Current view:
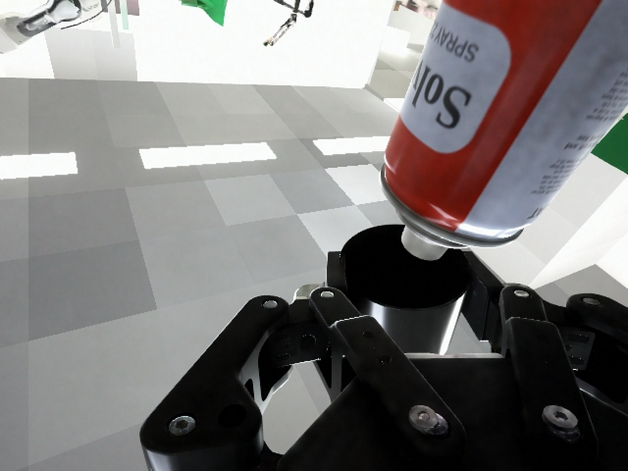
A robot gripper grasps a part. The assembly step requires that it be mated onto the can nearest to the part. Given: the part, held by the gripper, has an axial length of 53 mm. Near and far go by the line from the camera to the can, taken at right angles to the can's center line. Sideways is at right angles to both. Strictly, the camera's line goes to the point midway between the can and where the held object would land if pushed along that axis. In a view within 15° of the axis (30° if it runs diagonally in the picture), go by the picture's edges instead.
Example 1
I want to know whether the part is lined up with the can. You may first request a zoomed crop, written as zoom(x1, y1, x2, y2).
zoom(300, 190, 490, 380)
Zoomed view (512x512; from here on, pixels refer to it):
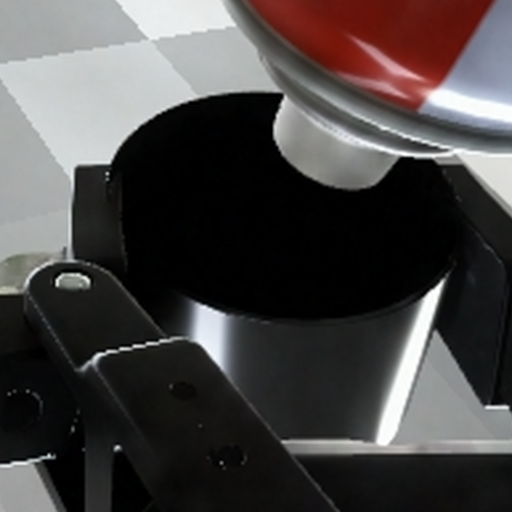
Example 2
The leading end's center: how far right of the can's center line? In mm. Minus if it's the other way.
-3.2
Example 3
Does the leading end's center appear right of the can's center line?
no
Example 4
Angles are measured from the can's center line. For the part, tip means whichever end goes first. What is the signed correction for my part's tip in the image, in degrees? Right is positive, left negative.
14.5°
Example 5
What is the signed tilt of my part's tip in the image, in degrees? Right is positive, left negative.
-14.5°
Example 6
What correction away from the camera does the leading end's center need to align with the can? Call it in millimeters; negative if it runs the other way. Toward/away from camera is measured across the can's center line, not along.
-0.9
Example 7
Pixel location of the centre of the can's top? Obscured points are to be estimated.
[327, 150]
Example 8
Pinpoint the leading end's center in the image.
[279, 191]
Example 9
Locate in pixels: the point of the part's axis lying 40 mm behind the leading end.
[253, 363]
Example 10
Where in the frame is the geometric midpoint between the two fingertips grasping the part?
[256, 207]
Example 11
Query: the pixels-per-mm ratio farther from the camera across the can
4.1
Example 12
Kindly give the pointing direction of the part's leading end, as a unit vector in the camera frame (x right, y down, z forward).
[-0.03, -0.80, -0.60]
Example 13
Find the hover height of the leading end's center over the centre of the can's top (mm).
11.4 mm
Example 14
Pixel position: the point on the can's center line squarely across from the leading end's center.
[297, 205]
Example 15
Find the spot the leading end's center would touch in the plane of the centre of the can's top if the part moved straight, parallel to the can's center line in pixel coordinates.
[308, 136]
